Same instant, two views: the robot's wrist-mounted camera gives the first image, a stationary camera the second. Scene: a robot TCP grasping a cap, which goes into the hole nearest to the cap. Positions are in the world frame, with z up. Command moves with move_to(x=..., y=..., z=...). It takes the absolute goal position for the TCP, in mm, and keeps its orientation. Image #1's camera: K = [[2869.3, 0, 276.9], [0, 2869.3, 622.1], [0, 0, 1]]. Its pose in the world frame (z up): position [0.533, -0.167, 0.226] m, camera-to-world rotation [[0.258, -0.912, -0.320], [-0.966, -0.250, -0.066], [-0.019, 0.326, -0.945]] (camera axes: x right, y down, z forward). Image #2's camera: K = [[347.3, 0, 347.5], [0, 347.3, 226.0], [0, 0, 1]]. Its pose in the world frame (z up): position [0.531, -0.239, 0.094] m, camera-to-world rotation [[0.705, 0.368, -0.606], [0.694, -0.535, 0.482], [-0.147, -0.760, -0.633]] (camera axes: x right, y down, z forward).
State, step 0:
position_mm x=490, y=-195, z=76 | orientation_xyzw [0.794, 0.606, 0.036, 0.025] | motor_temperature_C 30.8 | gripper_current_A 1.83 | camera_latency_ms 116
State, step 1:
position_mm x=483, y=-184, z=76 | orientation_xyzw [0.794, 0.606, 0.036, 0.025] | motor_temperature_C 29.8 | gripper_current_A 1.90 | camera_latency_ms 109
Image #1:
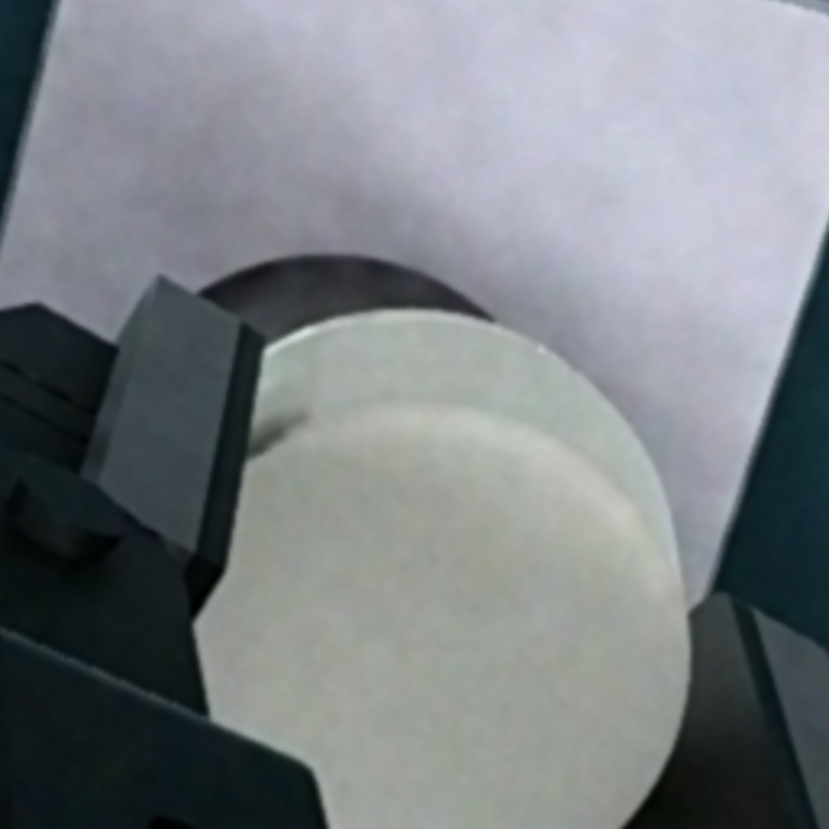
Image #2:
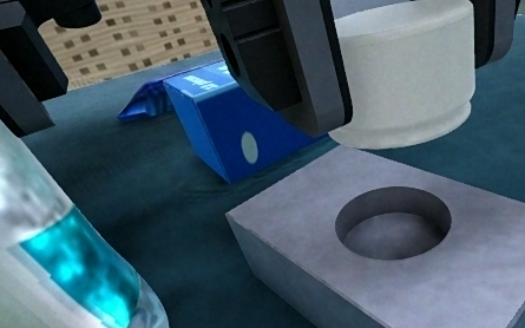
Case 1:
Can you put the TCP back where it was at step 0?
move_to(x=490, y=-195, z=76)
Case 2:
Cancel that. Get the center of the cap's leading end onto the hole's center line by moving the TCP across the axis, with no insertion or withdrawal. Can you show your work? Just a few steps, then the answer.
Now at x=483, y=-184, z=76
Move by x=-7, y=3, z=0
x: 483 - 7 = 476
y: -184 + 3 = -181
z: 76 + 0 = 76
So: move_to(x=476, y=-181, z=76)
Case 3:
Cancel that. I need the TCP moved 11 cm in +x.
move_to(x=593, y=-184, z=76)
